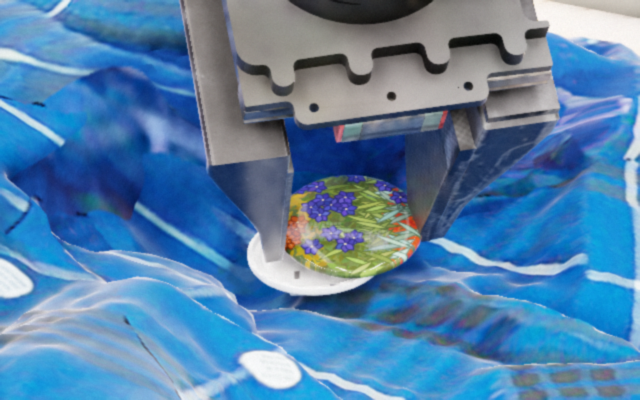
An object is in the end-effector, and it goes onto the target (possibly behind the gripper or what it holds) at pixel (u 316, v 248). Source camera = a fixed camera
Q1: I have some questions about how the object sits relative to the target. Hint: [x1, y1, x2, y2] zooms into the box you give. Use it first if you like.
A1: [120, 10, 510, 400]
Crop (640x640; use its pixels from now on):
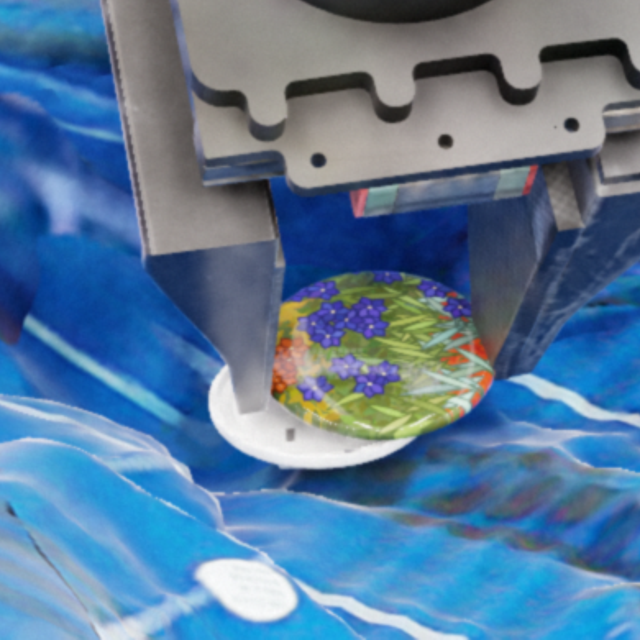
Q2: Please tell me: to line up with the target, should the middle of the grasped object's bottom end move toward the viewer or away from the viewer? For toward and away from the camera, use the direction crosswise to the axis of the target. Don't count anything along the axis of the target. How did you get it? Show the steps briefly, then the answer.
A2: Bottom at [377, 358], target at [322, 391]
Gap along the axis ≈ 5.1 mm
Pushed straight on, it lands at [378, 382]
Its miss has a component of 5.9 px away from the viewer
Scale that way ≈ 3.03 px/mm
Offset = 5.9 / 3.03 = 1.9 mm
Answer: toward
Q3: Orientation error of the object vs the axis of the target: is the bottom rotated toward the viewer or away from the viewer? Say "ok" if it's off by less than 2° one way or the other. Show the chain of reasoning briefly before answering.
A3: Bottom at [377, 358]
10 mm back along its center line: [378, 318]
If it were straight, that would be at [375, 312]
The difference has a component of 5.2 px toward the viewer
At about 2.97 px/mm, that's 5.2 / 2.97 = 1.8 mm
Its tail end leans asin(1.8 / 10) = 10° that way, so its bottom points away from the viewer
Answer: away
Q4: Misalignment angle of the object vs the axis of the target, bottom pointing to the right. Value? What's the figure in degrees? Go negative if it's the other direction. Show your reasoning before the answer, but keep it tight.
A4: Bottom at [377, 358]
10 mm back along its center line: [378, 318]
If it were straight, that would be at [375, 312]
The difference has a component of 2.1 px to the right
At about 5.56 px/mm, that's 2.1 / 5.56 = 0.4 mm
Its tail end leans asin(0.4 / 10) = 2° that way, so its bottom points to the left
Answer: -2
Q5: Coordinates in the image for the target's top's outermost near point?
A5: [325, 456]
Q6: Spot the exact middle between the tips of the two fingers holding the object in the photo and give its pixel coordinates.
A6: [369, 323]
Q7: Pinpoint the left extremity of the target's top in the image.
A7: [207, 397]
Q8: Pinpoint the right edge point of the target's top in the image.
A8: [437, 385]
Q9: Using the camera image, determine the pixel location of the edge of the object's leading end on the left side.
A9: [258, 361]
